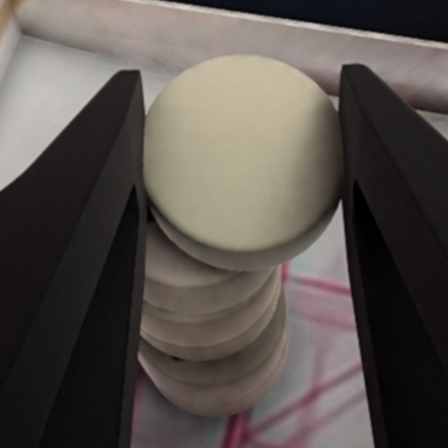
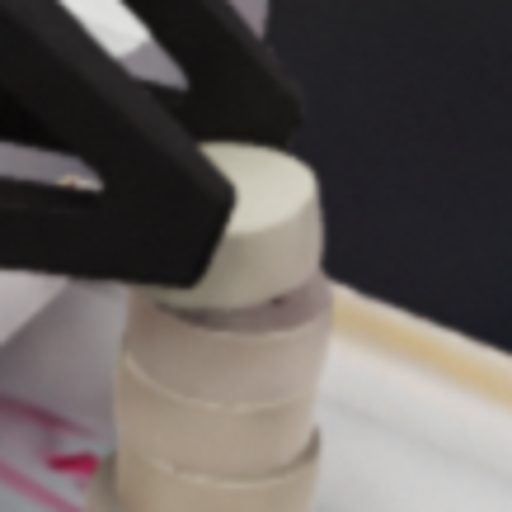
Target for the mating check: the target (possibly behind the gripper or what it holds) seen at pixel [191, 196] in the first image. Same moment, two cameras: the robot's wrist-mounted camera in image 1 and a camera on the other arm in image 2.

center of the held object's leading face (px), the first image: (242, 174)
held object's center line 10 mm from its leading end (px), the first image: (242, 147)
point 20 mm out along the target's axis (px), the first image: (182, 119)
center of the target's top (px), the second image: (232, 279)
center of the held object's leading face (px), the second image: (217, 263)
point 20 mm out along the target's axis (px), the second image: (246, 139)
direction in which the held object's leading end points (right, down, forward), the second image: [0.08, 0.97, 0.22]
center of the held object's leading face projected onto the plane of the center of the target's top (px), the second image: (213, 305)
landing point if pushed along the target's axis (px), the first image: (243, 195)

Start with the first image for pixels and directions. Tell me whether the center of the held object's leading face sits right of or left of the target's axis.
right

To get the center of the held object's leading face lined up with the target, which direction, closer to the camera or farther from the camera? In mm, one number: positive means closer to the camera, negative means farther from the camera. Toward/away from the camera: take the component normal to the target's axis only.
0

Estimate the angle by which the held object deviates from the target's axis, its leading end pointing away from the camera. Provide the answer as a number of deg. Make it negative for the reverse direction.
+10
